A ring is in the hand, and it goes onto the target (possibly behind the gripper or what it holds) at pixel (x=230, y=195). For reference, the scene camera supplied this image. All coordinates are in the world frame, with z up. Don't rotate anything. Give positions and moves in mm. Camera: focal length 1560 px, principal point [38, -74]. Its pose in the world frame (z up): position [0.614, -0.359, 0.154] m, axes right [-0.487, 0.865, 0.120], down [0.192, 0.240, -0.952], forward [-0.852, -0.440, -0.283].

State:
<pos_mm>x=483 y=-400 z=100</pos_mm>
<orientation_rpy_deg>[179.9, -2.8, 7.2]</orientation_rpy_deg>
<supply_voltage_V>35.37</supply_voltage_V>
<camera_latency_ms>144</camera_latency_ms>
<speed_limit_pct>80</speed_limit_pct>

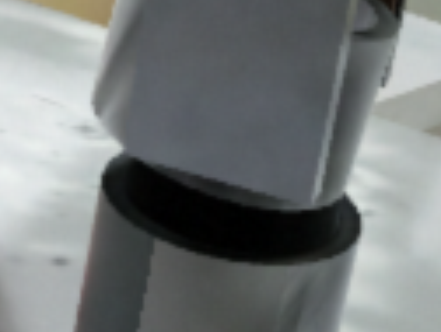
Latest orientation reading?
[179.9, -2.8, 7.2]
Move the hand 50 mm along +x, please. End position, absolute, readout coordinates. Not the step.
x=533 y=-400 z=100
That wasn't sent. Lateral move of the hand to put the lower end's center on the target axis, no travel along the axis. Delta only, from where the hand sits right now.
x=0 y=2 z=0
